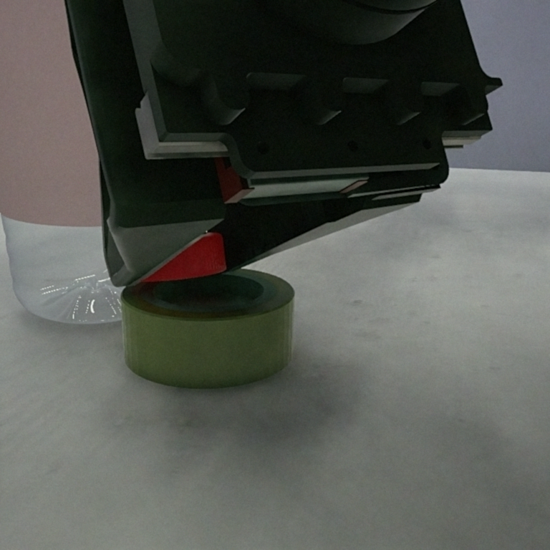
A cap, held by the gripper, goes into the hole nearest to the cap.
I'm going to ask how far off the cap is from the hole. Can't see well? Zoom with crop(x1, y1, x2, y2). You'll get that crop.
crop(20, 80, 340, 400)
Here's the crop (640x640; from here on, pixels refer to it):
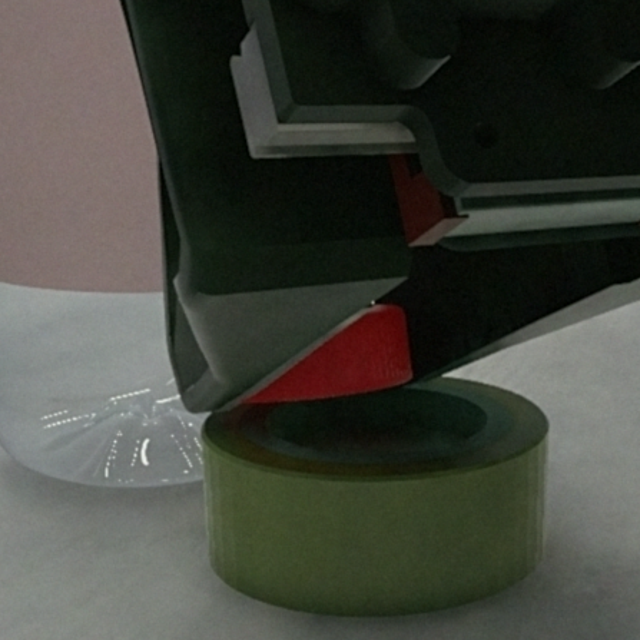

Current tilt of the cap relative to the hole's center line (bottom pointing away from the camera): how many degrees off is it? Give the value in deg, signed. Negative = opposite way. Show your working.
Bottom at (312,386)
10 mm back along its center line: (306,323)
If it were straight, that would be at (310,324)
The difference has a component of 2.4 px farther from the camera
At about 1.47 px/mm, that's 2.4 / 1.47 = 1.6 mm
Its tail end leans asin(1.6 / 10) = 9° that way, so its bottom points closer to the camera
Answer: -9

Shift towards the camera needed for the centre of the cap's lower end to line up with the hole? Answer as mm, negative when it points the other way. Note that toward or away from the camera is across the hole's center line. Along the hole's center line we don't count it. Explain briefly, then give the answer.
Bottom at (312,386), hole at (377,417)
Gap along the axis ≈ 4.2 mm
Pushed straight in, it lands at (313,412)
Its miss has a component of 7.0 px farther from the camera
Scale that way ≈ 1.9 px/mm
Offset = 7.0 / 1.9 = 3.7 mm
Answer: 3.7

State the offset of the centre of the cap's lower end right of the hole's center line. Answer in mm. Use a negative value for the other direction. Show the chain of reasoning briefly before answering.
Bottom at (312,386), hole at (377,417)
Gap along the axis ≈ 4.2 mm
Pushed straight in, it lands at (313,412)
Its miss has a component of 64.2 px left
Scale that way ≈ 6.41 px/mm
Offset = 64.2 / 6.41 = 10.0 mm
Answer: -10.0
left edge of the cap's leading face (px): (210,396)
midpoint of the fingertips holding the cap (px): (280,302)
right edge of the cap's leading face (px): (412,377)
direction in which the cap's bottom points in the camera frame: [0.08, 0.99, 0.13]
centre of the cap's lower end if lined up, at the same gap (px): (377,391)
